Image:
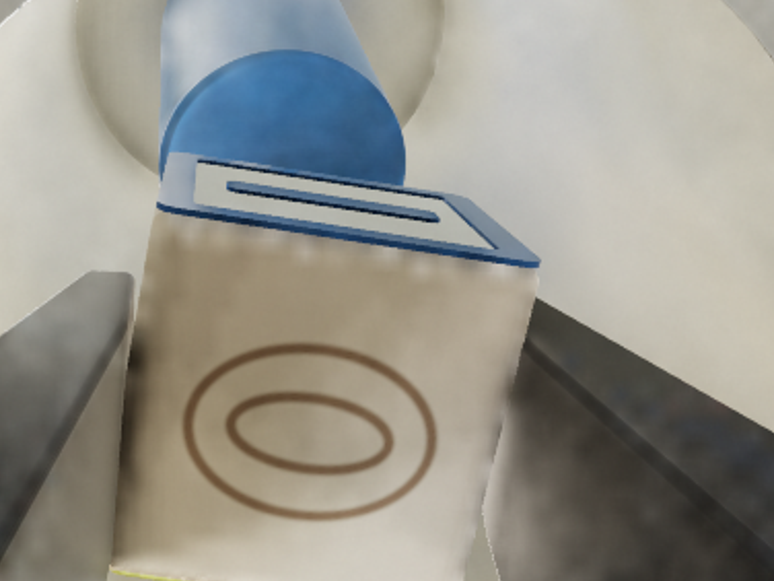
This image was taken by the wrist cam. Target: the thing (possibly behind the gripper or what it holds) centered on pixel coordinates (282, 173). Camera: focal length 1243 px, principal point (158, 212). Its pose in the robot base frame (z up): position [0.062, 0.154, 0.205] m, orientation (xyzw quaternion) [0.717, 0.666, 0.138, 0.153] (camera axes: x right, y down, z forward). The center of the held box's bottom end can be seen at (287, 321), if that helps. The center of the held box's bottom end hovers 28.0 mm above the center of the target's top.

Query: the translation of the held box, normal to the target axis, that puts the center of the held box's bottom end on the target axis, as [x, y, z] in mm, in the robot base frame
[-4.3, 2.0, 0.0]
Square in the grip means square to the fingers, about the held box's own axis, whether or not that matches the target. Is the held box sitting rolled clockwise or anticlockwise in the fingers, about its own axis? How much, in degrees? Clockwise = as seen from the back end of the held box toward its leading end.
7° clockwise
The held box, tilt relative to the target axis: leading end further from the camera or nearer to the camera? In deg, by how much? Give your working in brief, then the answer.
If it were straight, the held box would be seen about 29° from end-on
It's seen about 20° from end-on
Its back end leans 29 - 20 = 9° nearer to the camera, so its leading end points further from the camera
Answer: 9° further
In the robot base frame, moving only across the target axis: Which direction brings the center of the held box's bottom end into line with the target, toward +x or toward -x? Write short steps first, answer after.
Move to the right ≈ 2.6 mm, along [-0.15, 0.99, 0.00]
Move further from the camera ≈ -4.0 mm, along [0.99, 0.15, 0.00]
x: 2.6 × -0.15 + -4.0 × 0.99 = -4.4 mm
Answer: -x
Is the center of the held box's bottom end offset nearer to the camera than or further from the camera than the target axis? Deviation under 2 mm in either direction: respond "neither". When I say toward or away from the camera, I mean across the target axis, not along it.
Further
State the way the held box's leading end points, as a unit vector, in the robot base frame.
[0.17, 0.00, -0.99]
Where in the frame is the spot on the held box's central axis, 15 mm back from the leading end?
(301, 377)
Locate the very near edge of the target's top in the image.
(258, 54)
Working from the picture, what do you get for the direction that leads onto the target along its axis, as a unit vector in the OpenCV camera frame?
[0.01, -0.40, 0.92]
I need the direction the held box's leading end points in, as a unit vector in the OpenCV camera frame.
[0.02, -0.24, 0.97]
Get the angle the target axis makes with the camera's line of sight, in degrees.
23
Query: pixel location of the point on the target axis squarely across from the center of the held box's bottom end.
(306, 281)
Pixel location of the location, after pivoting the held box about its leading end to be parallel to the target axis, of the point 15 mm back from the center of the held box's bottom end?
(302, 403)
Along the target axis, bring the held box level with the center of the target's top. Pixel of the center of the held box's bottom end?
(266, 208)
